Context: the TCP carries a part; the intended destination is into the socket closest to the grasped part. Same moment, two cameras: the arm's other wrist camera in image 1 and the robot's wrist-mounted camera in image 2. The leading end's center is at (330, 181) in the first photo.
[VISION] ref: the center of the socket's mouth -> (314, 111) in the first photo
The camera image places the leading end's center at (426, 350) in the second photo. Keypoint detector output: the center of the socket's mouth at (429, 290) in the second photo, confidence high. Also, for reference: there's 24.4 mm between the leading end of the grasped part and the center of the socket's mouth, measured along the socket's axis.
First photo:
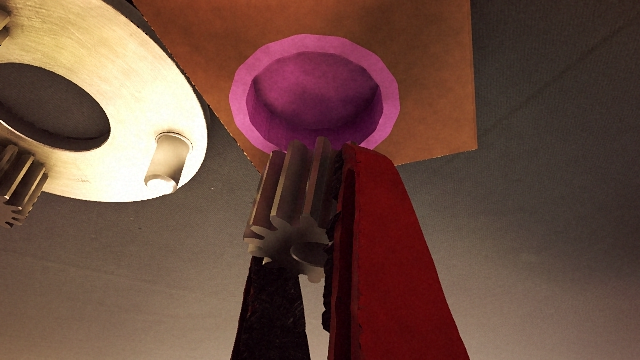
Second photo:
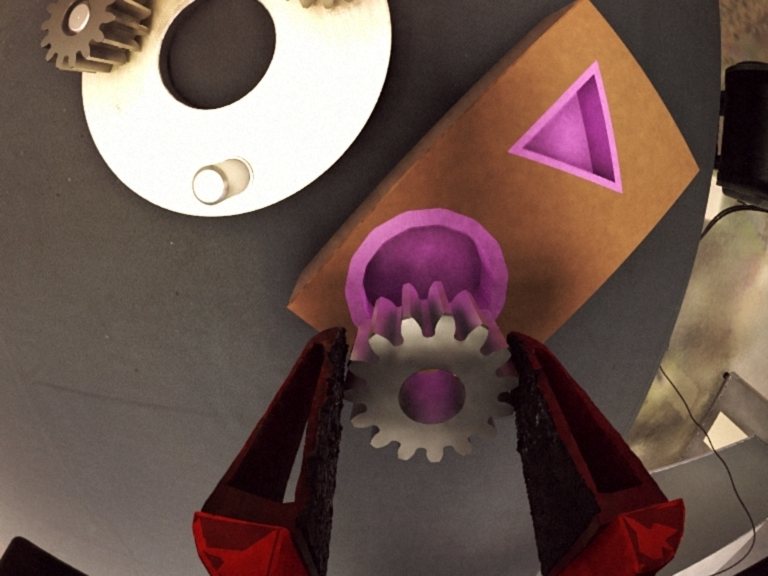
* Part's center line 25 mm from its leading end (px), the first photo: (318, 254)
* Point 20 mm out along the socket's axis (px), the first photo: (312, 155)
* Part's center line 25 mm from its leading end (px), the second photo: (432, 397)
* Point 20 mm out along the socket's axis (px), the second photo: (439, 317)
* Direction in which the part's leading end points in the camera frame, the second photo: [0.05, -0.29, 0.96]
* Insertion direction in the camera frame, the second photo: [-0.05, -0.38, 0.92]
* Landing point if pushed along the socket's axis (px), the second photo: (416, 313)
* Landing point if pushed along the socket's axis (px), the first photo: (330, 127)

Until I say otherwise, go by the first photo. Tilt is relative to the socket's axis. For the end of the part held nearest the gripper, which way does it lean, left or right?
left

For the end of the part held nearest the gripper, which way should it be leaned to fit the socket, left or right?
right

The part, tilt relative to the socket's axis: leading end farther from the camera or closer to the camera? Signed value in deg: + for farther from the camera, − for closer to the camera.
-2

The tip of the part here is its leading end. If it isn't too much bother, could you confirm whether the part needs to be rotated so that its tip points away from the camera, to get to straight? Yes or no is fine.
Yes

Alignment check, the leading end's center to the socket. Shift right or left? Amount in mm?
Left, 6 mm

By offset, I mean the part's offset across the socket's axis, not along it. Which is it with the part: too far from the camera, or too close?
Too far from the camera, 7 mm.

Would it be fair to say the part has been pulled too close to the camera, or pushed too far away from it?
pushed

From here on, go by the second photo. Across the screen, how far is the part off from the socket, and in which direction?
6 mm to the left

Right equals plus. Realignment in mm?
6 mm
